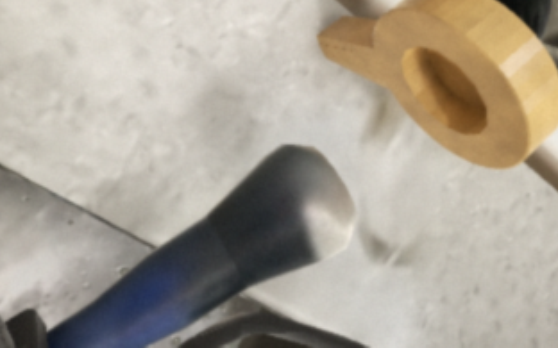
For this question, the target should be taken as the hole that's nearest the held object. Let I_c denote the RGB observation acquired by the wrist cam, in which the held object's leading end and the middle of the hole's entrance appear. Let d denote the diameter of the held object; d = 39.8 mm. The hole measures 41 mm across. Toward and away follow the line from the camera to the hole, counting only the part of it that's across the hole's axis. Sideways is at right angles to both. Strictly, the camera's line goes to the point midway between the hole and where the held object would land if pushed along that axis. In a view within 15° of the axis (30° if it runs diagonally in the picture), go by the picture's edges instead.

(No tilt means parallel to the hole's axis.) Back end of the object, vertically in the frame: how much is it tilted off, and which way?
7°, up
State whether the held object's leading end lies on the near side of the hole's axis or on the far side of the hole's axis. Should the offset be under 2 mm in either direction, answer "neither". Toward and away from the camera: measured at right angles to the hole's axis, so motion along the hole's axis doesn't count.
Near side
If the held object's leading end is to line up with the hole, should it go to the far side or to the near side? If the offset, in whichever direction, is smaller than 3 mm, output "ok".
Far side
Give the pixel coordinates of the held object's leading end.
[331, 183]
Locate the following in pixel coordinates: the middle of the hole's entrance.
[442, 91]
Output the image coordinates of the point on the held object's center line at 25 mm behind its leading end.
[268, 223]
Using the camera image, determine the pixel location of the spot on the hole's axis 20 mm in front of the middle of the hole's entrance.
[404, 122]
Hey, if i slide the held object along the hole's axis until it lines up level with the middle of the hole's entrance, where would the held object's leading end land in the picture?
[447, 85]
